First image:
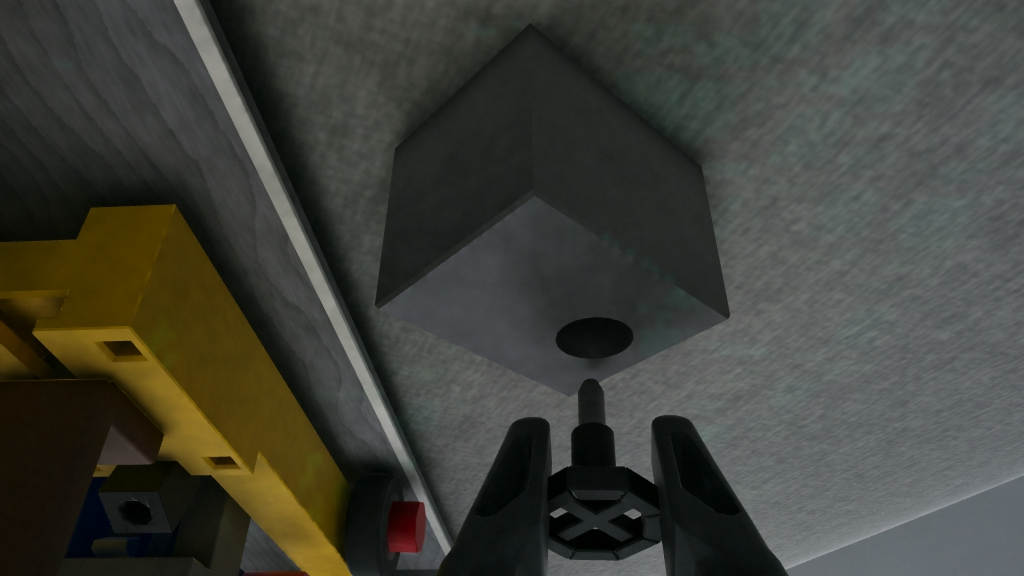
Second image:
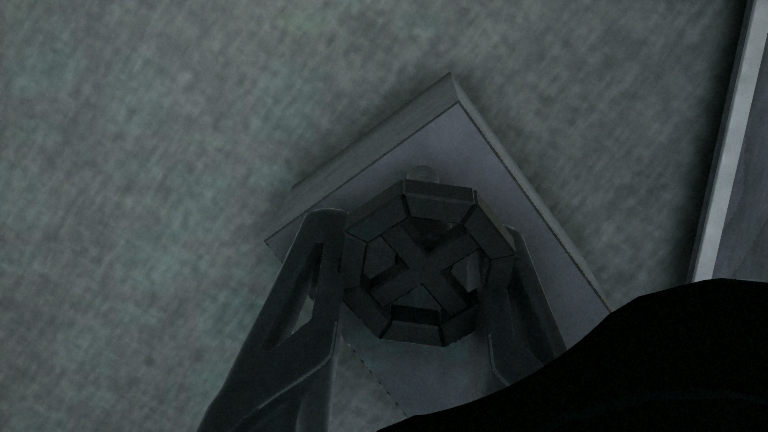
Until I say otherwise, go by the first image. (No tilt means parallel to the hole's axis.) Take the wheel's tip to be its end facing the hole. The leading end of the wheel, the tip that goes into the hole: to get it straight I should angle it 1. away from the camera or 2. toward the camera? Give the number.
2
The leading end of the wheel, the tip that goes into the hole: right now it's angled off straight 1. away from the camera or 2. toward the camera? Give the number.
1
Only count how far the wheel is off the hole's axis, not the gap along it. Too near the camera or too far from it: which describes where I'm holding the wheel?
Too far from it.
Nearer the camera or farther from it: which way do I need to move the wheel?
Nearer the camera.
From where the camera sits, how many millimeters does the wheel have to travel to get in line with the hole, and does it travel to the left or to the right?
1.1 mm, to the right
